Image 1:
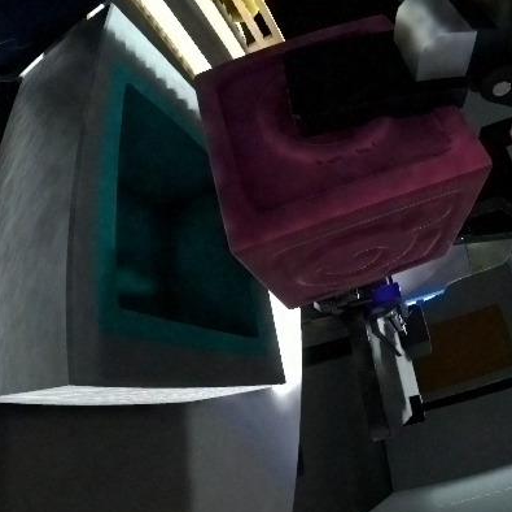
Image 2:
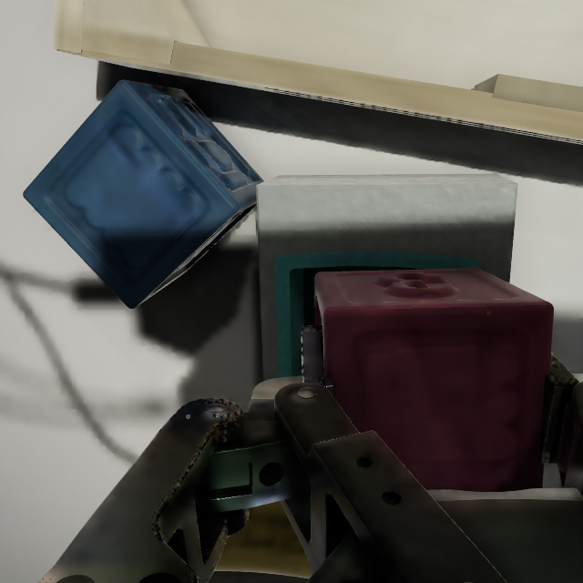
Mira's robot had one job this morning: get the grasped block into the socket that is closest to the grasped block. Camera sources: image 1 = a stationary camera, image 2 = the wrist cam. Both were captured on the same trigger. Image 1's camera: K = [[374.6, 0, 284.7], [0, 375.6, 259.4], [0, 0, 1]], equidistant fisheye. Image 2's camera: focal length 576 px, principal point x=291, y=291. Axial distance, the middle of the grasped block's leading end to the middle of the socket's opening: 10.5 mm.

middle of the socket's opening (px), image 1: x=194, y=217
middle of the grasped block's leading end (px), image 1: x=241, y=202
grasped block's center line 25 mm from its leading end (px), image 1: x=328, y=170
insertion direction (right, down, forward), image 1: [-0.91, 0.30, 0.28]
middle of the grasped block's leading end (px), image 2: x=396, y=349
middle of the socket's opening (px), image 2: x=371, y=348
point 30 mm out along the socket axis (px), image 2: x=368, y=385
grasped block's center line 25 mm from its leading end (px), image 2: x=412, y=374
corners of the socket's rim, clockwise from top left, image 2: x=289, y=264, x=461, y=268, x=451, y=429, x=292, y=419
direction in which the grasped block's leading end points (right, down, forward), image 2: [0.00, -0.19, 0.98]
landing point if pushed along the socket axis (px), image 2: x=396, y=337
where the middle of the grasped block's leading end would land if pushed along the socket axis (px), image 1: x=209, y=215
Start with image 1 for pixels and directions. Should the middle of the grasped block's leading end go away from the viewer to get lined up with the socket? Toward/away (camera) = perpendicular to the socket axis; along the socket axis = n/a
no
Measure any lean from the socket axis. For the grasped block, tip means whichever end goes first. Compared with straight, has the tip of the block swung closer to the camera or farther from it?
closer
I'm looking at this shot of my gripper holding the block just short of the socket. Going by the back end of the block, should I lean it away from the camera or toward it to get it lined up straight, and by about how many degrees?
Toward the camera, 11°
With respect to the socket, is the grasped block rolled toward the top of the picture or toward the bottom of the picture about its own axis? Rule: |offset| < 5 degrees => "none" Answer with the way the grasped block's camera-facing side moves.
none
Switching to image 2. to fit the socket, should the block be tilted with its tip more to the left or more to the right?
right
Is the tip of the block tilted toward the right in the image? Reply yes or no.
no
